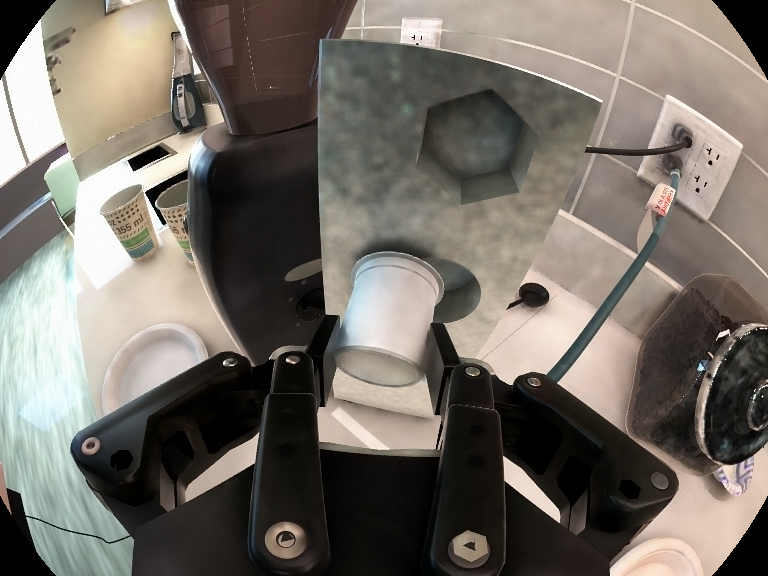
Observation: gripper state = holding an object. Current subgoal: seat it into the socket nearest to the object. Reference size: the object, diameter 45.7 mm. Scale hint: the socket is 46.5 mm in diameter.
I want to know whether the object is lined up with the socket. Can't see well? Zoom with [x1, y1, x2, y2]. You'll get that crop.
[240, 140, 510, 410]
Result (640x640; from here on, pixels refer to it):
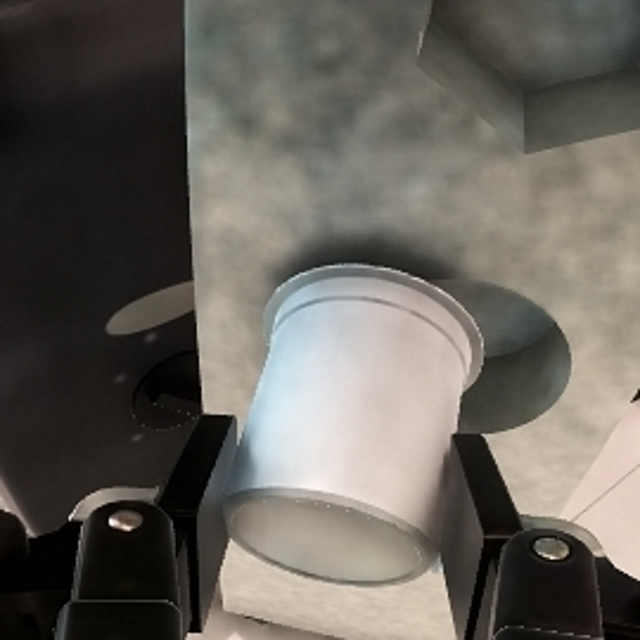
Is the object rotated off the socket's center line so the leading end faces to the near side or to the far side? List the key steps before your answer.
Leading end at (372, 341)
30 mm back along its center line: (343, 467)
If it were straight, that would be at (344, 458)
The difference has a component of 9.6 px to the far side
At about 3.19 px/mm, that's 9.6 / 3.19 = 3.0 mm
Its rear end leans asin(3.0 / 30) = 6° that way, so its leading end points to the near side
Answer: near side
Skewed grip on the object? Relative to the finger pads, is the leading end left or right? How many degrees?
9° right
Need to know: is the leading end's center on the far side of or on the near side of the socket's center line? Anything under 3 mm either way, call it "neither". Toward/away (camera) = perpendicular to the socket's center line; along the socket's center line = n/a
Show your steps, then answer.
Leading end at (372, 341), socket at (460, 365)
Gap along the axis ≈ 1.7 mm
Pushed straight in, it lands at (373, 335)
Its miss has a component of 14.3 px to the near side
Scale that way ≈ 3.38 px/mm
Offset = 14.3 / 3.38 = 4.2 mm
Answer: near side
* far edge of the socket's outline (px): (444, 432)
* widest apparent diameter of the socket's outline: 220 px
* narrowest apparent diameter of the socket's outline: 154 px
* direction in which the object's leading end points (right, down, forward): [0.20, -0.77, 0.61]
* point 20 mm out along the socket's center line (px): (451, 440)
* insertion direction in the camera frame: [0.20, -0.70, 0.69]
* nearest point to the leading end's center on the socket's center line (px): (460, 371)
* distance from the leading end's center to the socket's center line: 19.3 mm
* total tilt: 6°
